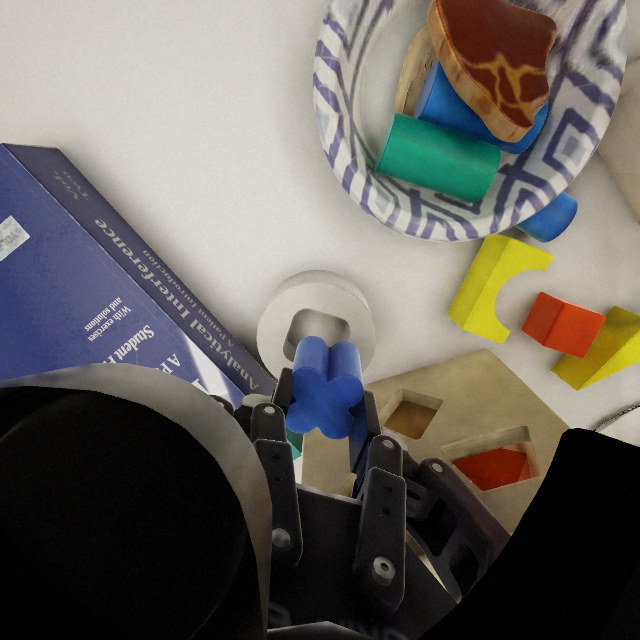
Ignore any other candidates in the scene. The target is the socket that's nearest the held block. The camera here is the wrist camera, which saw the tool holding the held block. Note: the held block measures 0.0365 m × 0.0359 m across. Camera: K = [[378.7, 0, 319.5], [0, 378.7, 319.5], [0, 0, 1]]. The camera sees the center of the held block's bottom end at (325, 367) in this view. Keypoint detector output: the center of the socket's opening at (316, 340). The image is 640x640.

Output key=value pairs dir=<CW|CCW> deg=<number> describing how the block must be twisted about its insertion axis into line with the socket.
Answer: dir=CW deg=8

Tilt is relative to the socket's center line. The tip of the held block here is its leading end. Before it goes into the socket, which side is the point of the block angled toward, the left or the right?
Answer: It's angled toward the right.

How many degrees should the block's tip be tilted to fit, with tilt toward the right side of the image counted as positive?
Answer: -2°

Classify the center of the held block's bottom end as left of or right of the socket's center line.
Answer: right

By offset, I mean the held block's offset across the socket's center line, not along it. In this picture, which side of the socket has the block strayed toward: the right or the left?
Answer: It has strayed toward the right.

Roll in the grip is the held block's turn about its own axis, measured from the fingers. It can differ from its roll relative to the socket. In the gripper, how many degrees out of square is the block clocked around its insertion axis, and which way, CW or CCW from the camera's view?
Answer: 7° CCW

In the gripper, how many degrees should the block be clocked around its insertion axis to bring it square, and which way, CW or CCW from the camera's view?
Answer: 7° CW

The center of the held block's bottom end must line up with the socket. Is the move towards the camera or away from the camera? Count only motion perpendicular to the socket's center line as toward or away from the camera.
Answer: towards

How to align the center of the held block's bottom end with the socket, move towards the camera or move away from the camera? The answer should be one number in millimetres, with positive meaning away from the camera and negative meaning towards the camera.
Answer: -8.4

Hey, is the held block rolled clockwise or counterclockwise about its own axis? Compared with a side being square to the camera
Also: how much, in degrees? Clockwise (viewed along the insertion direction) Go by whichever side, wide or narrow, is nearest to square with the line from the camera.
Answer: 7° clockwise
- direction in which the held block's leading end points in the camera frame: [0.04, -0.33, 0.94]
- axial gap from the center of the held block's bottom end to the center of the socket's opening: 19.3 mm
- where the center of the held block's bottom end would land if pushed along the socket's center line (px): (324, 353)
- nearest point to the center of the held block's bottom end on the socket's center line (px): (315, 353)
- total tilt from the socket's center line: 2°
